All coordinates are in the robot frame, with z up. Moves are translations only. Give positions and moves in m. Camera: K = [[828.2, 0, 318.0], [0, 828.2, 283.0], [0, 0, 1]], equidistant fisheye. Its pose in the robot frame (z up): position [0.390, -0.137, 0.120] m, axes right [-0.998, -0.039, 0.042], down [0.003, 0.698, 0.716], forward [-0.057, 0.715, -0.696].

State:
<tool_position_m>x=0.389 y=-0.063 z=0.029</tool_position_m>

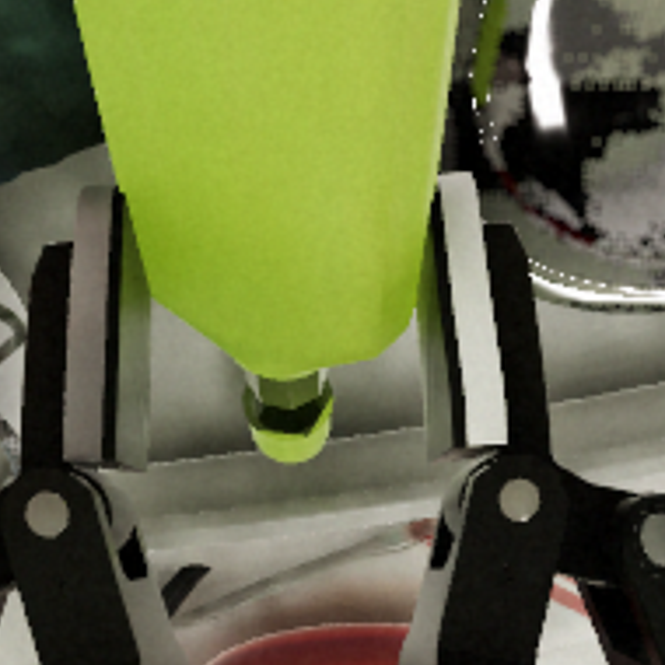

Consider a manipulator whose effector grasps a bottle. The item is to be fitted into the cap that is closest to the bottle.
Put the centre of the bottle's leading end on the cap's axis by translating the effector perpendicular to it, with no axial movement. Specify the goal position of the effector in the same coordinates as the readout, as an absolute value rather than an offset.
x=0.390 y=-0.065 z=0.021
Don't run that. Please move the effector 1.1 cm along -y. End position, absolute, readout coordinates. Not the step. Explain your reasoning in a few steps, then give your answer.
Now at x=0.389 y=-0.063 z=0.029
Move by x=0.000 y=-0.011 z=0.000
x: 0.389 + 0.000 = 0.389
y: -0.063 - 0.011 = -0.074
z: 0.029 + 0.000 = 0.029
Final answer: x=0.389 y=-0.074 z=0.029
